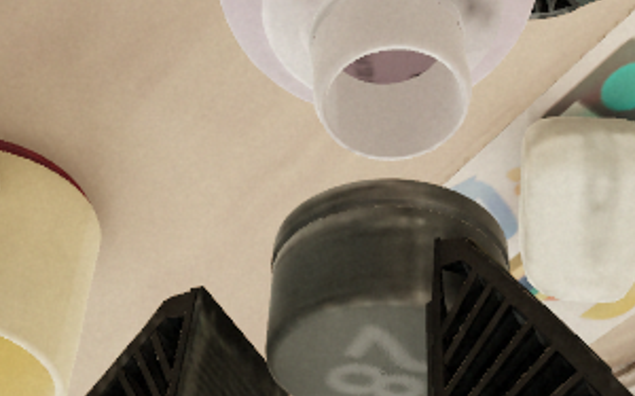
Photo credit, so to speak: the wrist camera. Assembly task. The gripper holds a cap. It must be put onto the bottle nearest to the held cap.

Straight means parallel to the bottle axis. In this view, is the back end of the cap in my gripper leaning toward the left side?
Yes
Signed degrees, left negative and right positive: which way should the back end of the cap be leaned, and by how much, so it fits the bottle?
+5°
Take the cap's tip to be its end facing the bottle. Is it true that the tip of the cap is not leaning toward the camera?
No
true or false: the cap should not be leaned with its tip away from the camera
false
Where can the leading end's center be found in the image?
[391, 253]
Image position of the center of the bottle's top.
[394, 104]
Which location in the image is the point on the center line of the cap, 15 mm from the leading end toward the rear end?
[389, 353]
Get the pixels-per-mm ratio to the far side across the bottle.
4.9
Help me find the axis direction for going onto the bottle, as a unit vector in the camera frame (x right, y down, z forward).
[-0.09, -0.69, 0.72]
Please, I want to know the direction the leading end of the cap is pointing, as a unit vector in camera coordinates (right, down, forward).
[-0.01, -0.74, 0.67]
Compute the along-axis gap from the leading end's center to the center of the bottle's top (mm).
31 mm
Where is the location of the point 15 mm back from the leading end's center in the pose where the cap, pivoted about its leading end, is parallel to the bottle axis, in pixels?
[399, 348]
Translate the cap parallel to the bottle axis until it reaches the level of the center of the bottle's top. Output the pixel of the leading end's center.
[378, 104]
